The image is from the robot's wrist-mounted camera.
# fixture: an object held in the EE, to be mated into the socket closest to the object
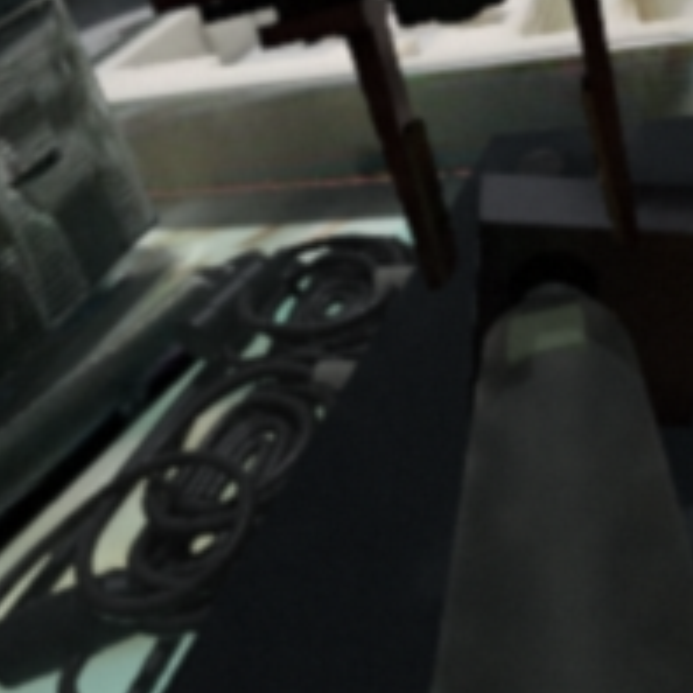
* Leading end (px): (555, 323)
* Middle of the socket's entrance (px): (553, 289)
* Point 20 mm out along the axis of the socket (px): (556, 331)
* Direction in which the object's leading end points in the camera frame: [0.04, -0.20, 0.98]
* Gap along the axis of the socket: 13 mm
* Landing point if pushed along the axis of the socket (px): (553, 295)
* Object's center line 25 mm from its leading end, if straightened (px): (560, 381)

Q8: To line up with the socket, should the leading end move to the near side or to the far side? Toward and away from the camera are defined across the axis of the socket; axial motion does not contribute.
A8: Near side

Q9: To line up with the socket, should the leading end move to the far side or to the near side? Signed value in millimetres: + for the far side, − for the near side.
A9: -2

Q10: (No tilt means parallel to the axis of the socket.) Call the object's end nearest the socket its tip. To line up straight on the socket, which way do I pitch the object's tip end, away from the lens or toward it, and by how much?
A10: Toward the lens, 15°

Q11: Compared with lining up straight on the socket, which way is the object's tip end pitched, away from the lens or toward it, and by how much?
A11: Away from the lens, 15°
